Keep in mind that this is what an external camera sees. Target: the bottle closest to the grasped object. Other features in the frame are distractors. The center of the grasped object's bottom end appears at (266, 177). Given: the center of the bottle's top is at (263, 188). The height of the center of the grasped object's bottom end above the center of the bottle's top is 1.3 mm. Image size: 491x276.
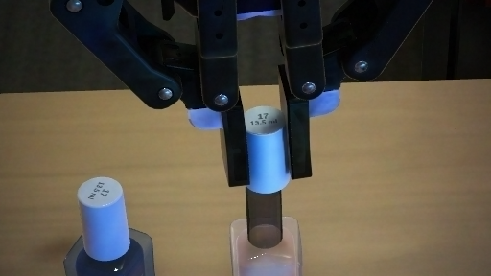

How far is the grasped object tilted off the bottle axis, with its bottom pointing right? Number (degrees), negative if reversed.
0

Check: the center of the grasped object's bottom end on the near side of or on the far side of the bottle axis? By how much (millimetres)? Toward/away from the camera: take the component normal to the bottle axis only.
4.0 mm to the far side

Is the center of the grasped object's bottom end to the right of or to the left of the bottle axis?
right

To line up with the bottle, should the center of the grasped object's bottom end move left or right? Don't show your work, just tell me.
left
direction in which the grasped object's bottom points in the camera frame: [0.05, 0.76, 0.65]
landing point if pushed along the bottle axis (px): (266, 180)
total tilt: 1°
